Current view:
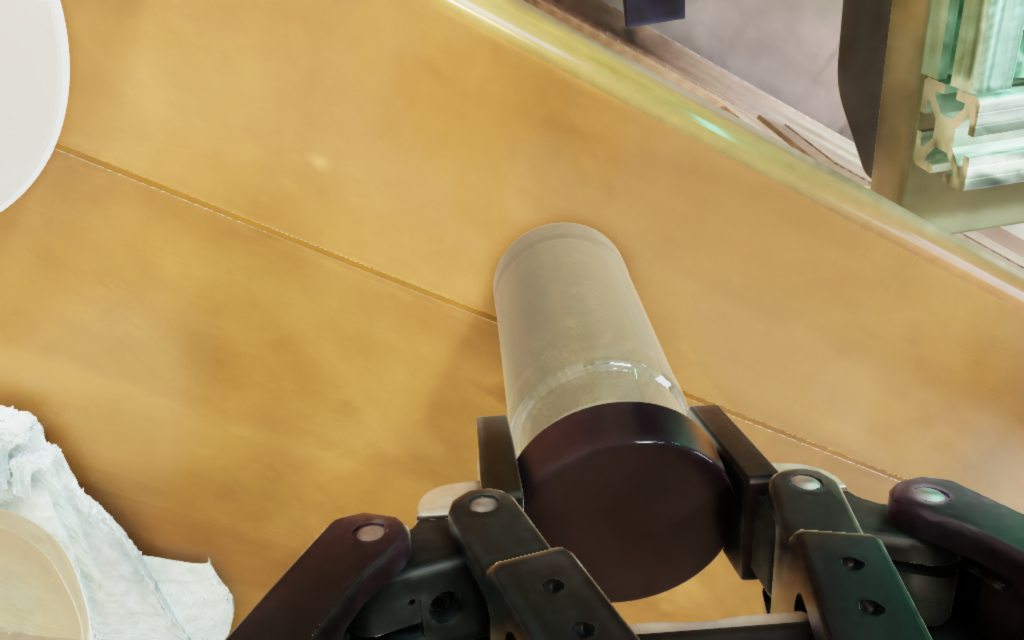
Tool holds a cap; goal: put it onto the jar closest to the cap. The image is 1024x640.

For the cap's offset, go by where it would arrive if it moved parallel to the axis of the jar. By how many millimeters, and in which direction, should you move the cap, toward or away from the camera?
3 mm away from the camera

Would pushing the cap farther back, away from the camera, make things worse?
No

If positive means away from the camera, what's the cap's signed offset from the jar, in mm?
-3 mm
